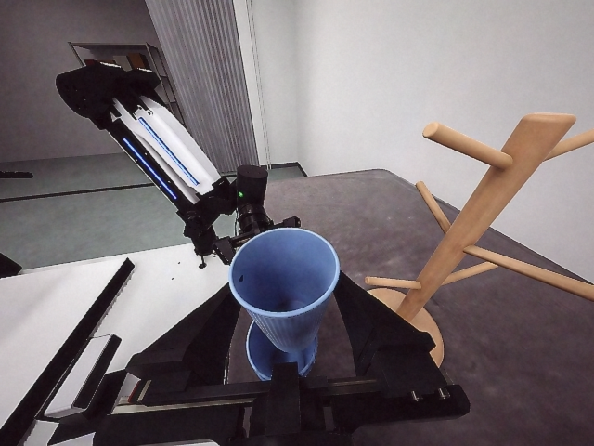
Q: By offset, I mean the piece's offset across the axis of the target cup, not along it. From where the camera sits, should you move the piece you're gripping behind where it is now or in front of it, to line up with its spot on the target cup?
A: In front

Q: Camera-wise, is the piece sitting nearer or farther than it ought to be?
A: farther

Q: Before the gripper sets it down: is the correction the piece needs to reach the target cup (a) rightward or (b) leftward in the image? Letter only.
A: b
